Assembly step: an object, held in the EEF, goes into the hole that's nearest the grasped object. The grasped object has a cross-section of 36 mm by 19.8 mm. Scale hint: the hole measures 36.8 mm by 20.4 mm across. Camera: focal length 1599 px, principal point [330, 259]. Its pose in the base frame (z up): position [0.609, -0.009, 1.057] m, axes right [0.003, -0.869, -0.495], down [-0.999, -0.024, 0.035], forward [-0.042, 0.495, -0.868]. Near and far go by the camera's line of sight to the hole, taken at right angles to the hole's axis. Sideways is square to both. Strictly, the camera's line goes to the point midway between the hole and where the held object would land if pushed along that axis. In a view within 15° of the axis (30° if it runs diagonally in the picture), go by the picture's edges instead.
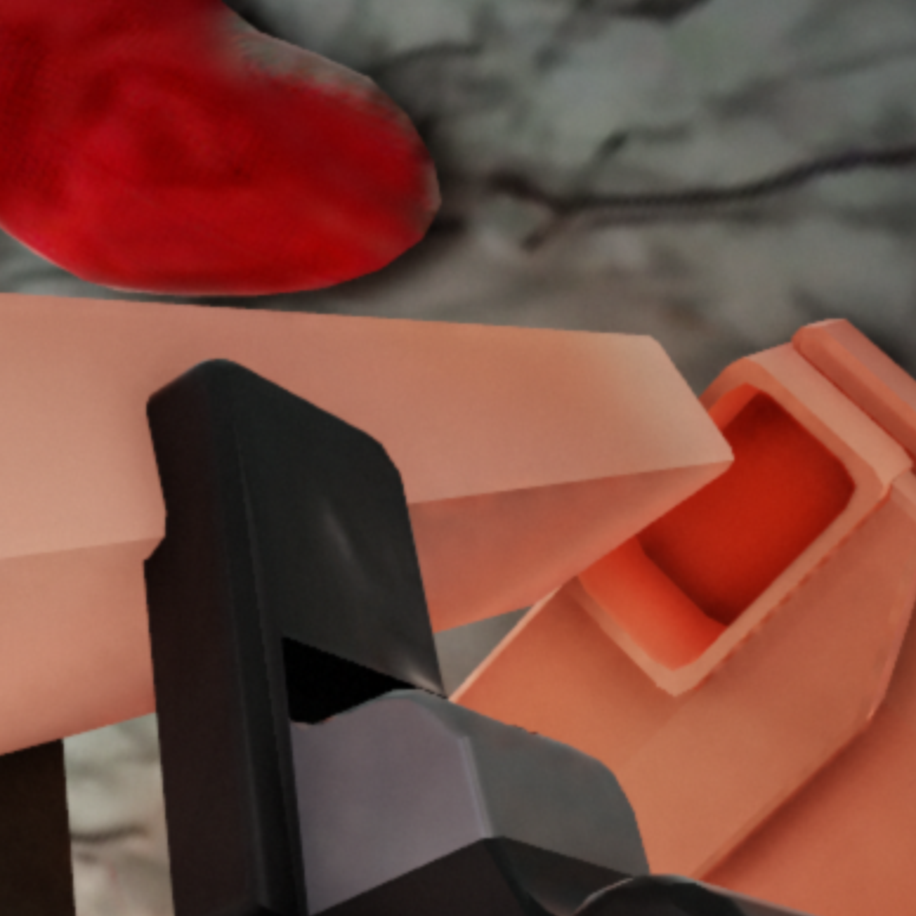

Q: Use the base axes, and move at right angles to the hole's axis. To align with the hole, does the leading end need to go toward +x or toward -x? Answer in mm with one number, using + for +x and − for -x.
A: -6.2
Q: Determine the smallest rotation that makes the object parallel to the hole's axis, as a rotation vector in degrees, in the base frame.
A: [2, -6, 0]
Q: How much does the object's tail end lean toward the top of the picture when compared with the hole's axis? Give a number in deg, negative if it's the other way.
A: +6
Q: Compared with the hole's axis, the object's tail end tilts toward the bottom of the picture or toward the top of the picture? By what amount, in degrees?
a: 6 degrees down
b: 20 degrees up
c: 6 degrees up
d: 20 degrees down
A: c
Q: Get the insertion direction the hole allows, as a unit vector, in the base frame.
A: [0.00, 0.00, -1.00]
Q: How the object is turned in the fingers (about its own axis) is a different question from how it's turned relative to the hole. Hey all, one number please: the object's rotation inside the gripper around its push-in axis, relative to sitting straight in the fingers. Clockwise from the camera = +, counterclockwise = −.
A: -6°
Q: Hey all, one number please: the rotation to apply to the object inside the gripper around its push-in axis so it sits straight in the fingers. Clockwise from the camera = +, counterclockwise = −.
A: 6°
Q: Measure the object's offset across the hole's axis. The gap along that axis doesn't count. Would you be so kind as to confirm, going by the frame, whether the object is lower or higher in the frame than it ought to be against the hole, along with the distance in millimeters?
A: Higher, 13.2 mm
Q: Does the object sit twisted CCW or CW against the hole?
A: It sits twisted 11° CW.
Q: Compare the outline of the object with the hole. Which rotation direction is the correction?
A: Counterclockwise
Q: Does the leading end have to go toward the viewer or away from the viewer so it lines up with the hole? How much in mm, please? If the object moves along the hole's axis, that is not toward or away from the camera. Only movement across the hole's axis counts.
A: Toward, 9.8 mm
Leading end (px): [585, 473]
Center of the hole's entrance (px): [708, 529]
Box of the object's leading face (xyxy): [445, 330, 740, 612]
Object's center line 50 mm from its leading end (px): [395, 497]
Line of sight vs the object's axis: 23 degrees
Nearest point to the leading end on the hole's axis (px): [700, 534]
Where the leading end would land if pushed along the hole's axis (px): [595, 469]
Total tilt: 6 degrees
